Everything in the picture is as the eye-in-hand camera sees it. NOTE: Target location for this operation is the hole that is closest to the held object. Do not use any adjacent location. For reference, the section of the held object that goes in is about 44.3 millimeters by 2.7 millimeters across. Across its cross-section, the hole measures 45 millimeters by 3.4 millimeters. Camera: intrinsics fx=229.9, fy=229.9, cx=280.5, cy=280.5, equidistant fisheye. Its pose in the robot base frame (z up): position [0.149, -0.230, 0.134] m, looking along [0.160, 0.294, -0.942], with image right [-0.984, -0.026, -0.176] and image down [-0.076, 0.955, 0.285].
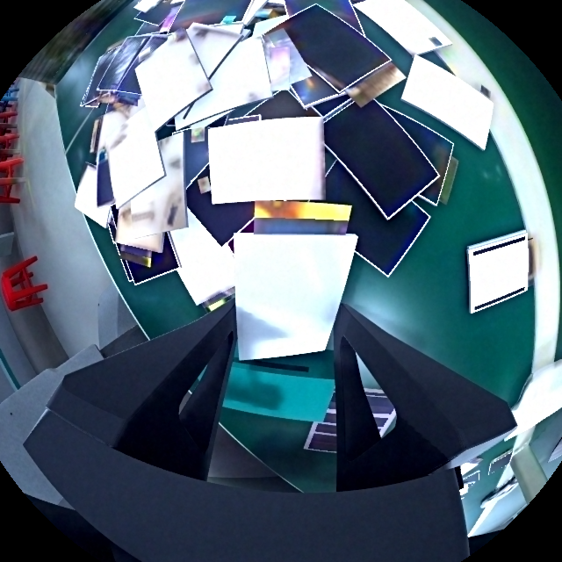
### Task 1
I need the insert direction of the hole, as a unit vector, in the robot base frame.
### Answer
[0.00, 0.96, -0.29]

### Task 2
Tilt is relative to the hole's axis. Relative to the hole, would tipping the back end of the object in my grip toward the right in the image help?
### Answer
No

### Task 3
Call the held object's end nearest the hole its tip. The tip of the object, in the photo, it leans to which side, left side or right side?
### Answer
left

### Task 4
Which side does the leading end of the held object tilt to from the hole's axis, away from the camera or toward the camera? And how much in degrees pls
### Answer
Away, 1 degree

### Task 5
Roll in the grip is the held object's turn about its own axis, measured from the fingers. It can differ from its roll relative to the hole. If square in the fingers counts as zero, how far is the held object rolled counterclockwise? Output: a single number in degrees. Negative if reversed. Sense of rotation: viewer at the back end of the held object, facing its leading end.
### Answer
16

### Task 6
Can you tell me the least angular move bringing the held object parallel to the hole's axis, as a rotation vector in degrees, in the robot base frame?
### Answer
[-1, 2, 6]

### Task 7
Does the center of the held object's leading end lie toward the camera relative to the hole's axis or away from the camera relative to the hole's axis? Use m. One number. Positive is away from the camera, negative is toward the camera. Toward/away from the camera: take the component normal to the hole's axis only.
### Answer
-0.0019

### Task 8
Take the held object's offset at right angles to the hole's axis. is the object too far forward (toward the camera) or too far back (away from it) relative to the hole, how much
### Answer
too far forward, 1.9 mm

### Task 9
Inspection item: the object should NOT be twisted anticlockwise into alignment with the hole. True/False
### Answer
True

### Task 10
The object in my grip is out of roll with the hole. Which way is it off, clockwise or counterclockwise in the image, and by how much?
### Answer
Counterclockwise, by 22°.
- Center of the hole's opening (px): [267, 364]
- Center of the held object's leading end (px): [283, 354]
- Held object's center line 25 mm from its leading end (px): [288, 318]
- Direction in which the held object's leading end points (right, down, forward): [-0.09, 0.83, 0.55]
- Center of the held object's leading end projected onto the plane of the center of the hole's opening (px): [283, 366]
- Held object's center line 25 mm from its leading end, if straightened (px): [282, 317]
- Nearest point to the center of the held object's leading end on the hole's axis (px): [265, 352]
